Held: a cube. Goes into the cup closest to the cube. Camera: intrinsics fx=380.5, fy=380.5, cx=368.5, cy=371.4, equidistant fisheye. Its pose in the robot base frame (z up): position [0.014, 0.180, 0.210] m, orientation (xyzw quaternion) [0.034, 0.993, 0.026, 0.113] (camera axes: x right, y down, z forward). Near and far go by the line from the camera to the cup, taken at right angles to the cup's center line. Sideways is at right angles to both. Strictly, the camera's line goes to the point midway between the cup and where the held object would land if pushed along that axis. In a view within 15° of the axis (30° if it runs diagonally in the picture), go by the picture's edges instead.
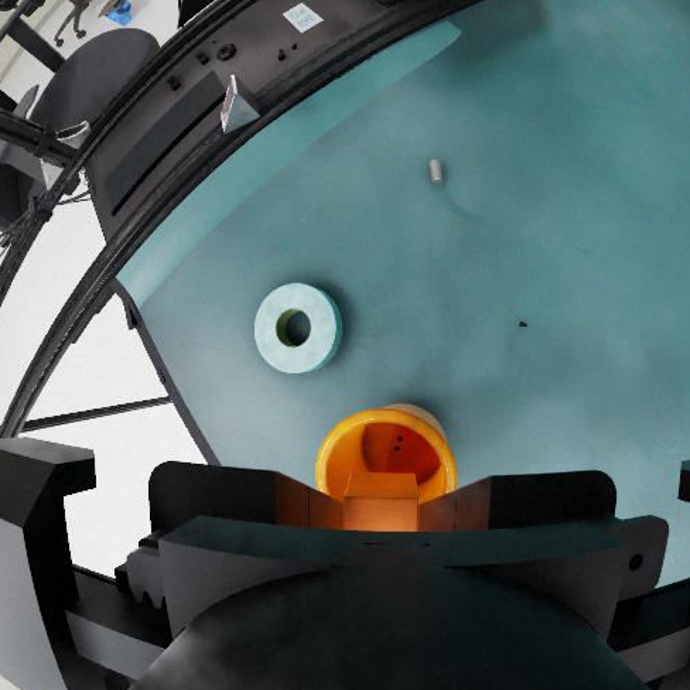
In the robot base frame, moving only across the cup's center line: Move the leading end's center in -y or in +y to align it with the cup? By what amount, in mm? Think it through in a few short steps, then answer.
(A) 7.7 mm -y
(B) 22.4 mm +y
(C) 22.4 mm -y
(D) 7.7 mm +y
Move right ≈ -3.4 mm, along [-0.87, 0.49, 0.00]
Move away from the camera ≈ -6.9 mm, along [0.49, 0.87, 0.00]
y: -3.4 × 0.49 + -6.9 × 0.87 = -7.7 mm
So: A
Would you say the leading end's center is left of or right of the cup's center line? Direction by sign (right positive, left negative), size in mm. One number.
3.4
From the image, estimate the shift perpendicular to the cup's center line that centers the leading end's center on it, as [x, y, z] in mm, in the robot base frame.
[-0.4, -7.7, 0.0]
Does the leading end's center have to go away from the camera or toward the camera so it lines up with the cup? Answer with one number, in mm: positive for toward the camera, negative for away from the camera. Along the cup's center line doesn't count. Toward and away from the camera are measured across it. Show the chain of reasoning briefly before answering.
Leading end at (382, 500), cup at (383, 481)
Gap along the axis ≈ 2.4 mm
Pushed straight in, it lands at (383, 498)
Its miss has a component of 15.3 px away from the camera
Scale that way ≈ 2.21 px/mm
Offset = 15.3 / 2.21 = 6.9 mm
So: 6.9
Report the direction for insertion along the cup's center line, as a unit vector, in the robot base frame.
[0.00, 0.00, -1.00]
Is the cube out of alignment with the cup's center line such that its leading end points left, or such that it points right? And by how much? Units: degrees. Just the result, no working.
left, 9°
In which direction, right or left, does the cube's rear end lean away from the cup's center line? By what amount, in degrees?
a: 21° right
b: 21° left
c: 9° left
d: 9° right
d
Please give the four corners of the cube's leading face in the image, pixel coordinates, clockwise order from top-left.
(350, 471), (414, 472), (412, 527), (351, 526)
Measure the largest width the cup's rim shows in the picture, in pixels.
123 px
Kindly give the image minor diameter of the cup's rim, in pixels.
113 px
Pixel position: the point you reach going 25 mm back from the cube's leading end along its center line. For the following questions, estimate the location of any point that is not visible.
(380, 529)
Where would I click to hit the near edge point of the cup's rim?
(411, 427)
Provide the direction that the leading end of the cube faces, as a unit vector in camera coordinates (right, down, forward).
[0.06, -0.09, 0.99]
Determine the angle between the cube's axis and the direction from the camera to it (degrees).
24°
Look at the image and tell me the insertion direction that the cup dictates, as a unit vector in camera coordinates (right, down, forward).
[0.22, -0.06, 0.97]
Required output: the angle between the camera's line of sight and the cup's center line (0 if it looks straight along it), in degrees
23°
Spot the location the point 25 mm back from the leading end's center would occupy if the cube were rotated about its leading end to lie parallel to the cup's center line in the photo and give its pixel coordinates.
(368, 527)
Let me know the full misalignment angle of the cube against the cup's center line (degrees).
10°
